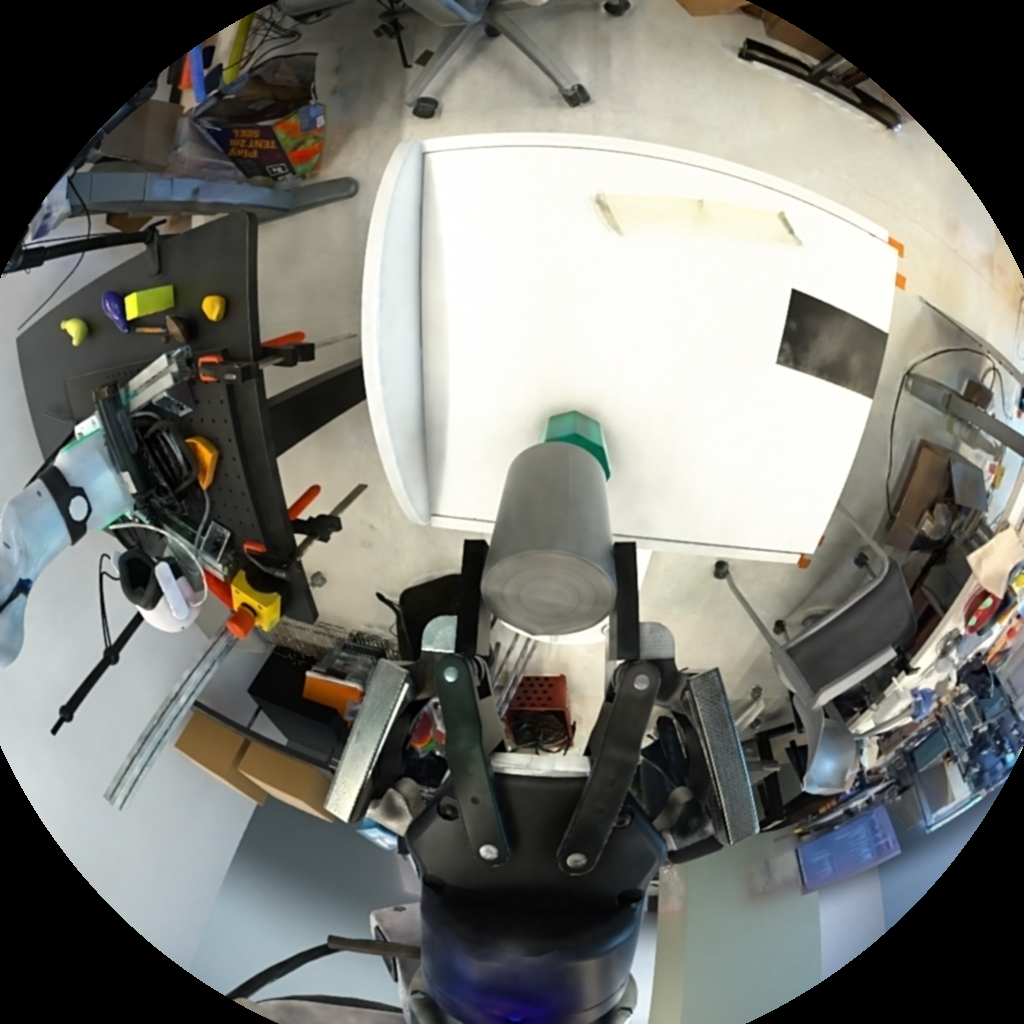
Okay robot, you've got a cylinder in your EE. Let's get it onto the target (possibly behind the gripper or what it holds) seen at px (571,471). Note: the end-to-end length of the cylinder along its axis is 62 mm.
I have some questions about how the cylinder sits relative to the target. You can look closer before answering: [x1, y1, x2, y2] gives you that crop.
[410, 320, 740, 650]
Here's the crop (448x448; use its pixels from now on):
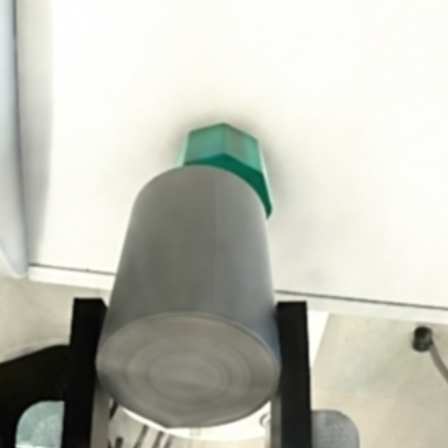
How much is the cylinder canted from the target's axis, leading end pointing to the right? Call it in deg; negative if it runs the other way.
-1
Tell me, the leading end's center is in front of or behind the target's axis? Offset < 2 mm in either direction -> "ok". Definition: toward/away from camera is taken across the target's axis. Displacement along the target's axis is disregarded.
in front
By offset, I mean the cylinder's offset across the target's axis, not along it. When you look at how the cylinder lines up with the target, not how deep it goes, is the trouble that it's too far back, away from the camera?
No
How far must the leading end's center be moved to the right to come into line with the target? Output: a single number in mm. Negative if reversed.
7
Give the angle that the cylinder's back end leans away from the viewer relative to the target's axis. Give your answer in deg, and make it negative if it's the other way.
8
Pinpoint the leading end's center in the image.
x=198, y=222
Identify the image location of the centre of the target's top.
x=218, y=205
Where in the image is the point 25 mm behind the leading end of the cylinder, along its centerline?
x=195, y=274
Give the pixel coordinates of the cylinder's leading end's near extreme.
x=201, y=163
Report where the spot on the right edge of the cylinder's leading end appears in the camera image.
x=265, y=226
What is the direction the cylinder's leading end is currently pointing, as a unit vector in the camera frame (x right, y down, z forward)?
[0.12, -0.64, 0.76]
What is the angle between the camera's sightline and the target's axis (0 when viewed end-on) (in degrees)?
26
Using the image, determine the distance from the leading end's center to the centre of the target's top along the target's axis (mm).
31
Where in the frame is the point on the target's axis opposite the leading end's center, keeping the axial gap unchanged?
x=217, y=246
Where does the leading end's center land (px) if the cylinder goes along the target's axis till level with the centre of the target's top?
x=202, y=184
